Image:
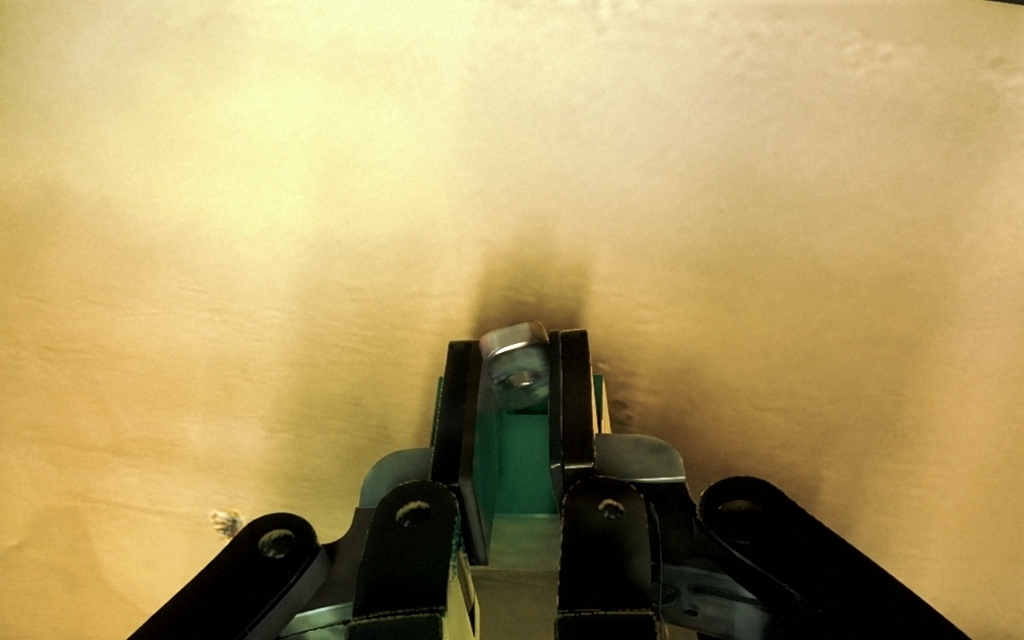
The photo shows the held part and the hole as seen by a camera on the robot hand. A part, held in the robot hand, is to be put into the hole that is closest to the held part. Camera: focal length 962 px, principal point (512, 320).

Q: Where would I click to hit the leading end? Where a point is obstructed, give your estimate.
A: (527, 396)
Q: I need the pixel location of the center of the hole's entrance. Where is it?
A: (539, 401)
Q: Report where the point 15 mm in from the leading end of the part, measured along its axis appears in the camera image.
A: (518, 362)
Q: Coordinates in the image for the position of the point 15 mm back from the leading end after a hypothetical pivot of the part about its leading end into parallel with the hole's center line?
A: (516, 355)
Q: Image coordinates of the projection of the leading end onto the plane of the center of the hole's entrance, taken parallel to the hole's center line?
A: (529, 405)
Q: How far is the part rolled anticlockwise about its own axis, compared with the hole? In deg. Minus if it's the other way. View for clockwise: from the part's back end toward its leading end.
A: 18
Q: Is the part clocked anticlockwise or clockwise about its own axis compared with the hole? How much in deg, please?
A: Anticlockwise, 18°
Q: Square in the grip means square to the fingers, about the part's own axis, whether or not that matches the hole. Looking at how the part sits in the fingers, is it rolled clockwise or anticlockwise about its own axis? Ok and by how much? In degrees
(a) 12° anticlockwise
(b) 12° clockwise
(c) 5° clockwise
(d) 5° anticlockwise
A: a
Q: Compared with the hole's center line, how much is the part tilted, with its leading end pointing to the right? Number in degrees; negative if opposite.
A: 0
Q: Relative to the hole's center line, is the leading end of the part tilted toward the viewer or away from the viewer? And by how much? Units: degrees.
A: Away, 6°
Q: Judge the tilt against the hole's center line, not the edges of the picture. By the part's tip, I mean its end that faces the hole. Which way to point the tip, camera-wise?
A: Toward the camera.
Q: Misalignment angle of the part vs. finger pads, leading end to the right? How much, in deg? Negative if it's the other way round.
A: 0
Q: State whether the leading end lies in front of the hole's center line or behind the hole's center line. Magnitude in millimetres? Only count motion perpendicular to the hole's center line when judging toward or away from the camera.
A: 0 mm
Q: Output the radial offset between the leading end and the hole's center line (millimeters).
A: 2 mm
